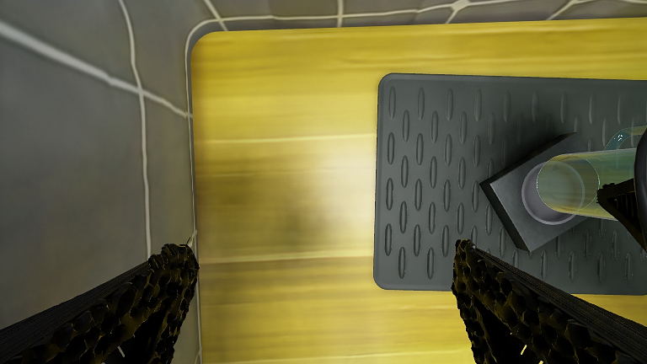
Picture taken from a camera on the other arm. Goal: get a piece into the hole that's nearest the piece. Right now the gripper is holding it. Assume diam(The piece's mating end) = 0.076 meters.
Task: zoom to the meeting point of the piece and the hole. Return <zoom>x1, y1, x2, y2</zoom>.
<zoom>500, 130, 640, 270</zoom>
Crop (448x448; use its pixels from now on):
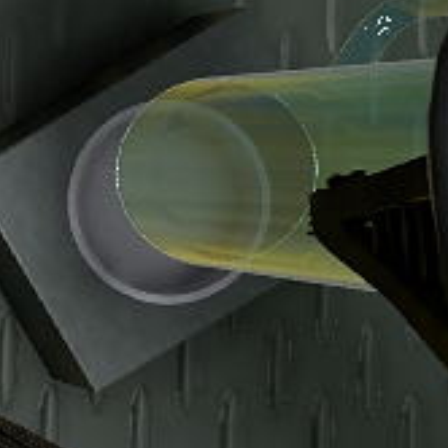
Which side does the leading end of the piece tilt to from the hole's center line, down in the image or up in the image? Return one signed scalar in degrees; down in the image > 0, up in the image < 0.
-1
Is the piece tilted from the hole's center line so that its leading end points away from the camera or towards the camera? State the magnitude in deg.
6° away
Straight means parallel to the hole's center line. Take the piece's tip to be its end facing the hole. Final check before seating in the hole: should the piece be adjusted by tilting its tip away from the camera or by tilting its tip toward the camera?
It should be adjusted by tilting its tip 6° toward the camera.
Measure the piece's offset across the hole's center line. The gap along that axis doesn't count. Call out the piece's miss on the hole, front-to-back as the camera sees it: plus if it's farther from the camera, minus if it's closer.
+11.9 mm
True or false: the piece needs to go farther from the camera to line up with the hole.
False
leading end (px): (215, 172)
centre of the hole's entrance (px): (169, 201)
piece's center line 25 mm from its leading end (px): (267, 173)
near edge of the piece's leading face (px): (114, 169)
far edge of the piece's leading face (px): (317, 175)
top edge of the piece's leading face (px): (219, 77)
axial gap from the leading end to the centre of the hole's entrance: 7.4 mm
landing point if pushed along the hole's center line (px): (199, 171)
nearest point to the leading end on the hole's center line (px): (184, 202)
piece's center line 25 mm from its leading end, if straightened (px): (273, 172)
